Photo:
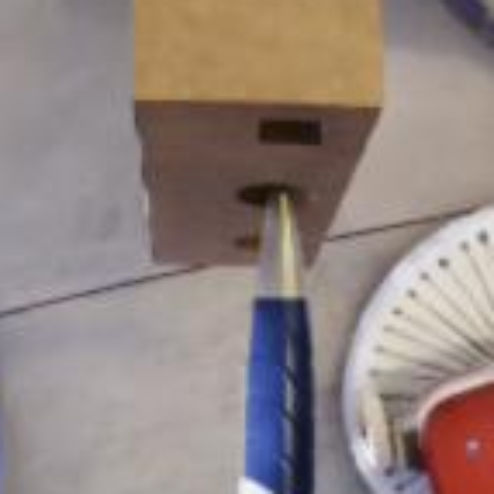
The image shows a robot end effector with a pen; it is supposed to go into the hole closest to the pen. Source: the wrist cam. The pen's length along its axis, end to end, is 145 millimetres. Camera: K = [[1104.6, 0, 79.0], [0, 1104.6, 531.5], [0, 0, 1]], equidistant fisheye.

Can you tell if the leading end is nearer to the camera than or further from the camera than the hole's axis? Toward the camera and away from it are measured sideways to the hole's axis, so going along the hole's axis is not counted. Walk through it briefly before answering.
Leading end at (279, 194), hole at (276, 196)
Gap along the axis ≈ 1.4 mm
Pushed straight in, it lands at (279, 185)
Its miss has a component of 10.8 px nearer to the camera
Scale that way ≈ 2.04 px/mm
Offset = 10.8 / 2.04 = 5.3 mm
Final answer: Nearer
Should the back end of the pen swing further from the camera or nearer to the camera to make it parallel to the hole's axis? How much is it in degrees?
Nearer, 12°
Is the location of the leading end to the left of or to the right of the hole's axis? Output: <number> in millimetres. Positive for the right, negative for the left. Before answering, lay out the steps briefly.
Leading end at (279, 194), hole at (276, 196)
Gap along the axis ≈ 1.4 mm
Pushed straight in, it lands at (279, 185)
Its miss has a component of 3.4 px to the right
Scale that way ≈ 6.62 px/mm
Offset = 3.4 / 6.62 = 0.5 mm
Final answer: 0.5
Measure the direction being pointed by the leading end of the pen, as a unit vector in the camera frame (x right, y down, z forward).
[-0.01, -0.98, -0.20]
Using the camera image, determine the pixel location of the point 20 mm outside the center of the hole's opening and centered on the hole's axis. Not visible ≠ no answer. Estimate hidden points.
(276, 323)
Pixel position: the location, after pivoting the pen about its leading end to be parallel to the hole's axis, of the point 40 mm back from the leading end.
(278, 463)
